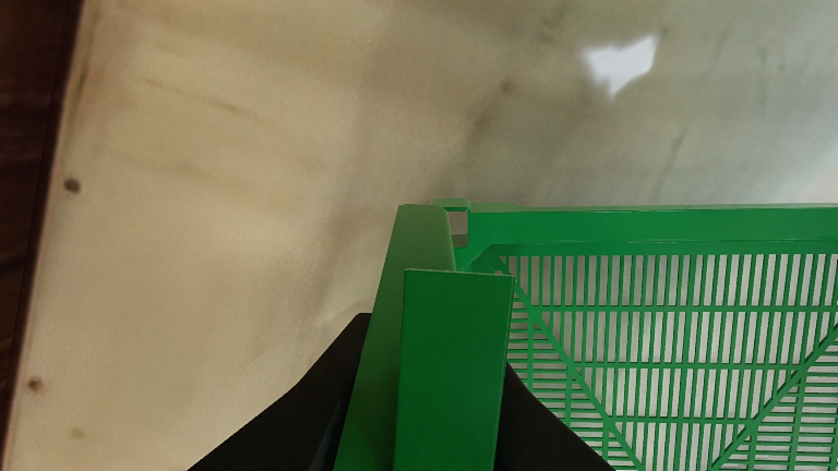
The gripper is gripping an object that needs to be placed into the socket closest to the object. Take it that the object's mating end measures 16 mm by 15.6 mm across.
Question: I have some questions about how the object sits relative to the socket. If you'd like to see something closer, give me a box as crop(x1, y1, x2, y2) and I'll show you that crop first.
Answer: crop(350, 140, 510, 300)
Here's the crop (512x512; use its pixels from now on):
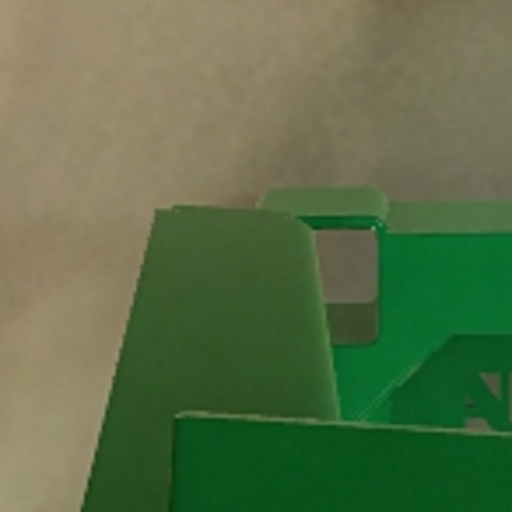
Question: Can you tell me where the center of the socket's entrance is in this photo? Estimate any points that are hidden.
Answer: (317, 287)
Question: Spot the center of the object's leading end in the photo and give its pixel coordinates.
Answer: (232, 267)
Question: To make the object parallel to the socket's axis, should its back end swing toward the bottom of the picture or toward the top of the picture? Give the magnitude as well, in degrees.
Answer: Up, 3°
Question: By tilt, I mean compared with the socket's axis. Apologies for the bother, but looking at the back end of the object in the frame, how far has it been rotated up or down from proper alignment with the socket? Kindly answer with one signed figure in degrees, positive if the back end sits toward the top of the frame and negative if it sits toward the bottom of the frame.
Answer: -3°
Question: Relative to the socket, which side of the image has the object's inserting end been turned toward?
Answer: Left
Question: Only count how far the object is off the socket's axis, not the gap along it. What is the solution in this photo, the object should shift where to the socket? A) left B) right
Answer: B
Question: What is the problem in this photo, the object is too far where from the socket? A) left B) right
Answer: A
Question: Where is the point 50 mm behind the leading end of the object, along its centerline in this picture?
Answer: (226, 393)
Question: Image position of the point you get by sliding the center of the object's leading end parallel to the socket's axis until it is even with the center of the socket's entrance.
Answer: (239, 251)
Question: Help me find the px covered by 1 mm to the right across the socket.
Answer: 7.6
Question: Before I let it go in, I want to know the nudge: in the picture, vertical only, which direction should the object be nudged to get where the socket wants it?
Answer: Down
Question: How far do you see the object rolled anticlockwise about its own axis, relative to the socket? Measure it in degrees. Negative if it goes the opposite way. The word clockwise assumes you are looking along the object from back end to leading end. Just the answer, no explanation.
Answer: -6
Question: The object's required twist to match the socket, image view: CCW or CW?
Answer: CCW
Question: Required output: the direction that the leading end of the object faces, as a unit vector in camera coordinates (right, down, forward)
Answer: [0.02, -0.27, 0.96]
